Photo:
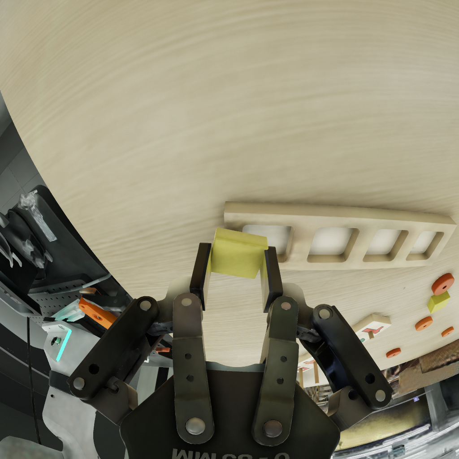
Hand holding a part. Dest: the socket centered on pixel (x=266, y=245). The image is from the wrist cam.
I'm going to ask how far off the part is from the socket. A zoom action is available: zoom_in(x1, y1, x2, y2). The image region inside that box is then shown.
zoom_in(160, 140, 370, 350)
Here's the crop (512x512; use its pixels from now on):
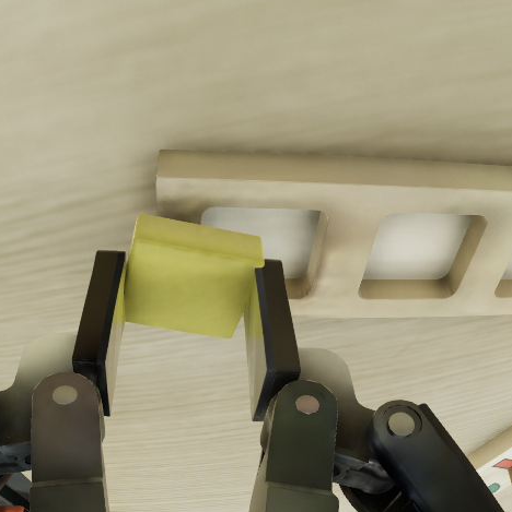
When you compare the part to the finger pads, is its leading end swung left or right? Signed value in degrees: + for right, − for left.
0
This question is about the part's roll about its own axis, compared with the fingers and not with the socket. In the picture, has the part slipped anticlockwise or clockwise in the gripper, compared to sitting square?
clockwise
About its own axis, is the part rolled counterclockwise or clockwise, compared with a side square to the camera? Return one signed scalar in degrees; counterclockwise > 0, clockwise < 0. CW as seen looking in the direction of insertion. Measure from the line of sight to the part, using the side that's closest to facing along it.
-12
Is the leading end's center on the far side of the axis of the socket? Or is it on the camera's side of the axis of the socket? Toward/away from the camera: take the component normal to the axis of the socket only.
camera's side
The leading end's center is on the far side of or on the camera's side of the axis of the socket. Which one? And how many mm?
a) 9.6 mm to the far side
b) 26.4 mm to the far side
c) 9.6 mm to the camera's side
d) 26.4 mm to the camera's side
c
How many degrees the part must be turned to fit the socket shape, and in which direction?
12° counterclockwise
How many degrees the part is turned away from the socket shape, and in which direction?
12° clockwise
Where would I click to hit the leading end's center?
(188, 265)
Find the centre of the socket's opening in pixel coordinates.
(260, 257)
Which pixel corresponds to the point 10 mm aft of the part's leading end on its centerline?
(187, 292)
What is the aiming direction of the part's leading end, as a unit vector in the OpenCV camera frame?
[0.05, -0.62, 0.78]
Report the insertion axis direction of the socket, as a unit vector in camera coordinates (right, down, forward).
[0.04, -0.64, 0.77]
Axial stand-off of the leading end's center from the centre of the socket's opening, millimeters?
11.7 mm
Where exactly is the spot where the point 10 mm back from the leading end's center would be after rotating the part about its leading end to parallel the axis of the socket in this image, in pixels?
(187, 293)
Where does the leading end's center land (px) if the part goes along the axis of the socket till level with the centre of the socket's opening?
(188, 236)
